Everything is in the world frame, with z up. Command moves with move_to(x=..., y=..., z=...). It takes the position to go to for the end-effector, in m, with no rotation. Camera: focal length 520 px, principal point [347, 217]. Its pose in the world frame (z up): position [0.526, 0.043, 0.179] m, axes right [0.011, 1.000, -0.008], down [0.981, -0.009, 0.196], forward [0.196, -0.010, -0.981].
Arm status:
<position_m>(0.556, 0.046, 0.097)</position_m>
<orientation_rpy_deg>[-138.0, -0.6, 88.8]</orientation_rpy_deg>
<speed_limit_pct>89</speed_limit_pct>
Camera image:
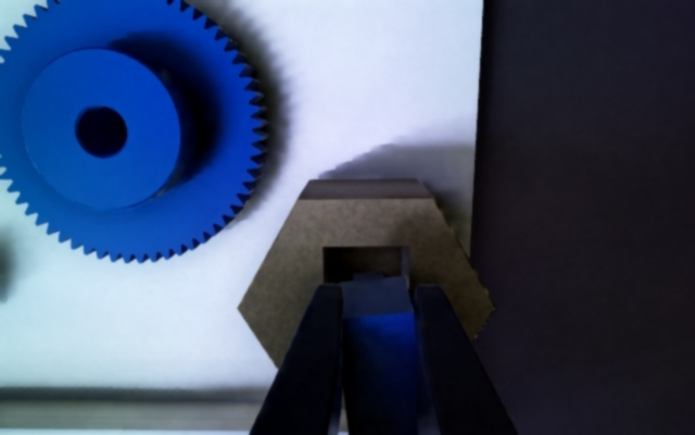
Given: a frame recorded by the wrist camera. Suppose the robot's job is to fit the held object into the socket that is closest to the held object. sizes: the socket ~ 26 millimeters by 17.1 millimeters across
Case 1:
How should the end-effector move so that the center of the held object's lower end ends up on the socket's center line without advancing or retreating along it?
move_to(x=0.556, y=0.044, z=0.097)

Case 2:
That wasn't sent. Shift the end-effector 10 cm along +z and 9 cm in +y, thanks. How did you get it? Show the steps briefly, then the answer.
Now at (0.556, 0.046, 0.097)
Move by (0.000, 0.090, 0.100)
x: 0.556 + 0.000 = 0.556
y: 0.046 + 0.090 = 0.136
z: 0.097 + 0.100 = 0.197
Answer: move_to(x=0.556, y=0.136, z=0.197)
